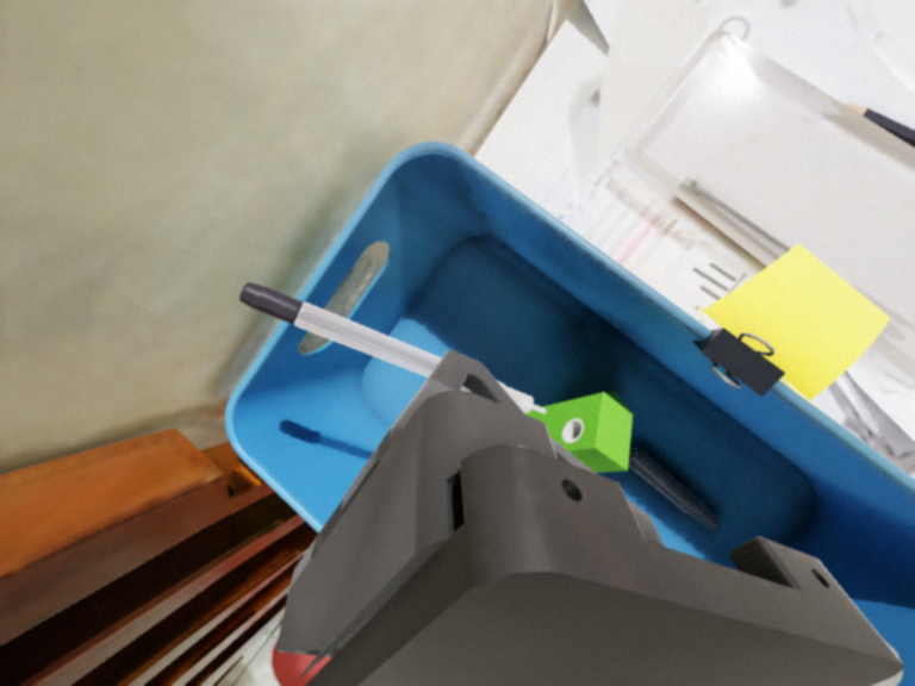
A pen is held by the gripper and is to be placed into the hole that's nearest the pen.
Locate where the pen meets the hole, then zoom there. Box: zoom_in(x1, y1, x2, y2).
zoom_in(500, 340, 620, 460)
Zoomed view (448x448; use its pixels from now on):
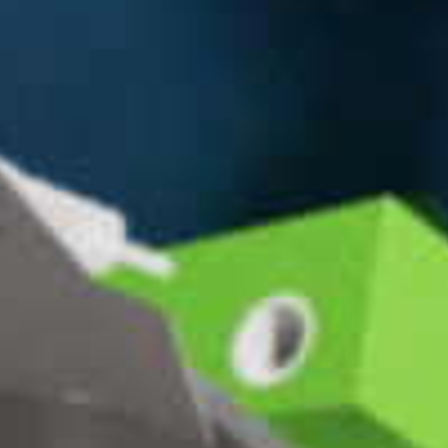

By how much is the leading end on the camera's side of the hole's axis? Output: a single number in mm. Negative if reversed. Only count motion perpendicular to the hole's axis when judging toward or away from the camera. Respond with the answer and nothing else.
+2.5

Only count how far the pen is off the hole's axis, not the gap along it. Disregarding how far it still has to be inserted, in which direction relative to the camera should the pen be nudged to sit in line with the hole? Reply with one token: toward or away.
away

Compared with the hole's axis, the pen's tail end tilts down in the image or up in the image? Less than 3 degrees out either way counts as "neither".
Down

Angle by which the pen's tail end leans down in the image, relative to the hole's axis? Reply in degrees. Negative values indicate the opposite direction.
+11

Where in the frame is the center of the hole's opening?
[271, 339]

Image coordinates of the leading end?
[170, 269]

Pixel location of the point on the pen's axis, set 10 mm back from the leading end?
[95, 239]

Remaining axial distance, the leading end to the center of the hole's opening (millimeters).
18.2 mm

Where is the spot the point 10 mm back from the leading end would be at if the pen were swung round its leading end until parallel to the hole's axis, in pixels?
[104, 223]

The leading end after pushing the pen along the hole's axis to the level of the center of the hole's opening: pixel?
[284, 349]
